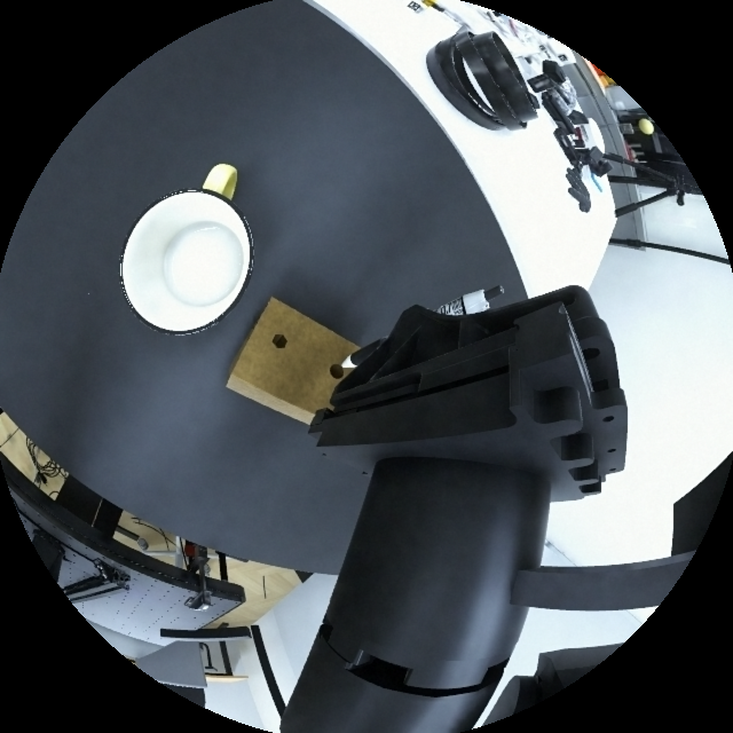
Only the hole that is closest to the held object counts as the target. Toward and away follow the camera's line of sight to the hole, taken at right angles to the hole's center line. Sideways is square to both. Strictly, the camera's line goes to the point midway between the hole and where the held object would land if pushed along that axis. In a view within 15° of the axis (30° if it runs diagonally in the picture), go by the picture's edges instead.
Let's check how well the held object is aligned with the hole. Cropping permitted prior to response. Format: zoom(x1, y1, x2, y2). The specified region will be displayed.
zoom(290, 310, 410, 430)
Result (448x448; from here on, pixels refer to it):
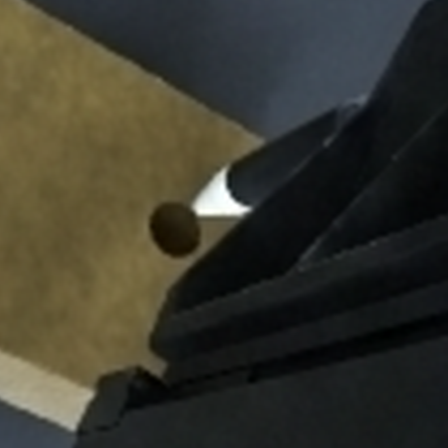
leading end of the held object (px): (200, 207)
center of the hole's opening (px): (175, 229)
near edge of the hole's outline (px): (153, 241)
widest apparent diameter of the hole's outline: 58 px
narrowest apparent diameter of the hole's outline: 49 px
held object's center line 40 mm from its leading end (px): (310, 152)
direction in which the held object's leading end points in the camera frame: [-0.58, 0.25, 0.77]
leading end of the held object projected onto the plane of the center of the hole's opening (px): (184, 216)
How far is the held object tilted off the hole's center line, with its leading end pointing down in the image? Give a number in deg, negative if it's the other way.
-1
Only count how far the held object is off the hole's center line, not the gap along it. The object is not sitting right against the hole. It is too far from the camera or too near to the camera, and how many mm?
Too far from the camera, by 3.8 mm.
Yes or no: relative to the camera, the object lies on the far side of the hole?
Yes
